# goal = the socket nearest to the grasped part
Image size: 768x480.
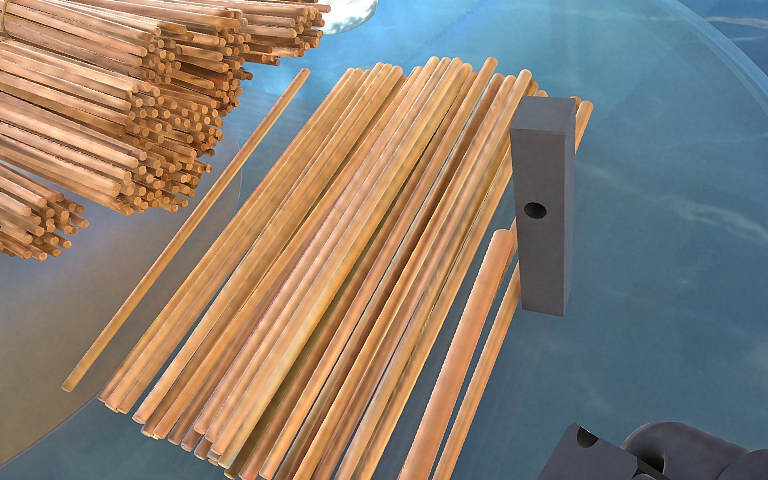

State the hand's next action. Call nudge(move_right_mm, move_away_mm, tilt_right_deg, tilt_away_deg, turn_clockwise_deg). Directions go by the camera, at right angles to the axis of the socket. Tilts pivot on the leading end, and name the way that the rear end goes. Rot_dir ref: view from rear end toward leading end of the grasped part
nudge(7.0, -2.1, 1, 0, 0)

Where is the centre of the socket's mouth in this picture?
[535, 210]

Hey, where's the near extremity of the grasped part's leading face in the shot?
[506, 228]

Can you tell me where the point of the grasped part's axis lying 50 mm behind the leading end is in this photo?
[458, 358]

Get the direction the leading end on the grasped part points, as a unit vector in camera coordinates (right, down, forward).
[0.38, -0.71, 0.59]

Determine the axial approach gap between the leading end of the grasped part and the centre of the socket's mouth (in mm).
13.4 mm

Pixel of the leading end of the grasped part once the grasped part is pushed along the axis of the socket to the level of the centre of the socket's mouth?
[514, 208]
